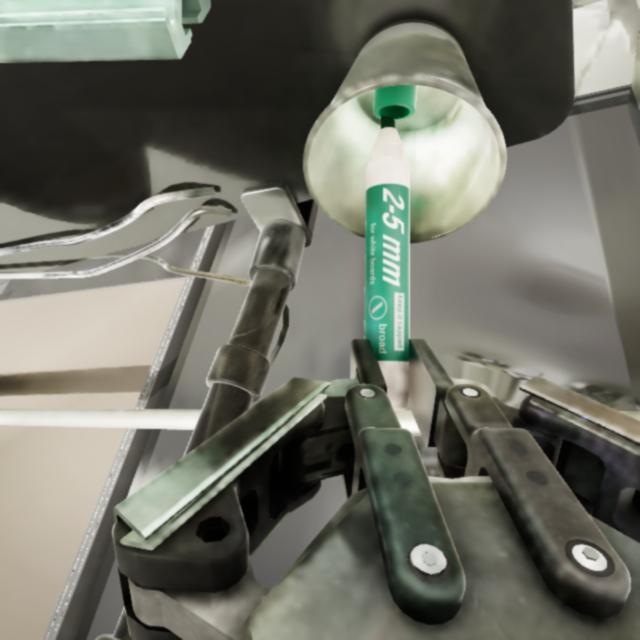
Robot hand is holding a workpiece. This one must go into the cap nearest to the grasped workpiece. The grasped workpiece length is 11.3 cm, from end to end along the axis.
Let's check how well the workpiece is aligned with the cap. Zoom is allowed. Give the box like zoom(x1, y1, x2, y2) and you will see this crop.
zoom(340, 80, 450, 190)
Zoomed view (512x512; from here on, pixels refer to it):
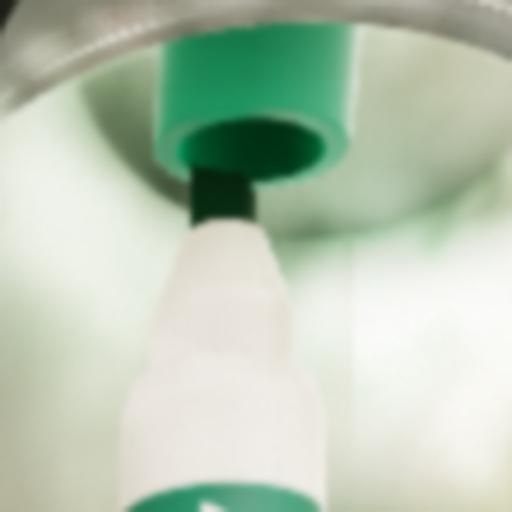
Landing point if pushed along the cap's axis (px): (216, 149)
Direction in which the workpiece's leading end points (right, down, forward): [0.02, -1.00, 0.09]
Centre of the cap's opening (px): (251, 150)
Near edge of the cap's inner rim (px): (253, 117)
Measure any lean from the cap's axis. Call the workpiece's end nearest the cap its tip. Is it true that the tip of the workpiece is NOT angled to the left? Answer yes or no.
no
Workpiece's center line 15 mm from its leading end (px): (215, 338)
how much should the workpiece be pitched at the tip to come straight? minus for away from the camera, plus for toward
+6°
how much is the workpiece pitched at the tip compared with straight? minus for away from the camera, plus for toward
-6°
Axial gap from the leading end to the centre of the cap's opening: 1.5 mm
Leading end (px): (216, 167)
